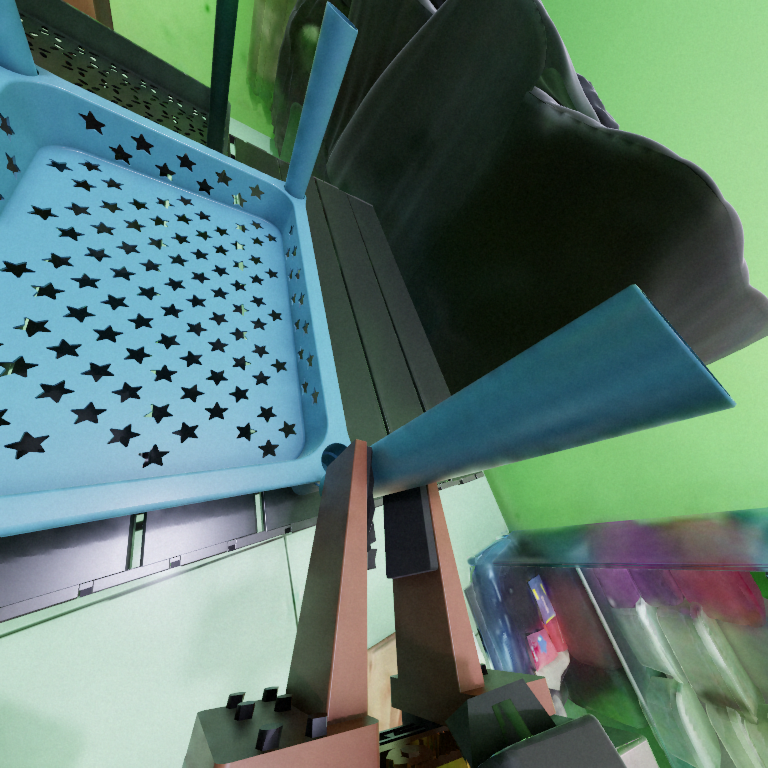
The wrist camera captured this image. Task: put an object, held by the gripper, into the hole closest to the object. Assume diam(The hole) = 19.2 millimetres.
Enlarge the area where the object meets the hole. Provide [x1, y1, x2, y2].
[230, 350, 430, 550]
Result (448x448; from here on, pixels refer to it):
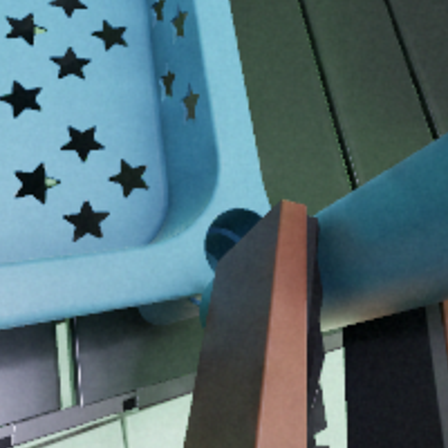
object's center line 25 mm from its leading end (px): (285, 288)
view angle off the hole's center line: 27°
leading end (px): (234, 310)
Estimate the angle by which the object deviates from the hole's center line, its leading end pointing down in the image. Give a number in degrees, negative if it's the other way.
-1
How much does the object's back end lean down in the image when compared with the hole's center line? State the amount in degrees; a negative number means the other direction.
1
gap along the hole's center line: 4.8 mm
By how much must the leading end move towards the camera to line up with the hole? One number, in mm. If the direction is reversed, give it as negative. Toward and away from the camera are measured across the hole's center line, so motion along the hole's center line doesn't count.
-11.0
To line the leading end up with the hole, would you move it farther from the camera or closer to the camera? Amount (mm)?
11.0 mm farther
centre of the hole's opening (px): (242, 246)
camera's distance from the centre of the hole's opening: 15.4 cm
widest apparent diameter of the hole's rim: 79 px
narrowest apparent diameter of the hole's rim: 72 px
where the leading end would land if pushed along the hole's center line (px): (226, 314)
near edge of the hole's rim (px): (208, 263)
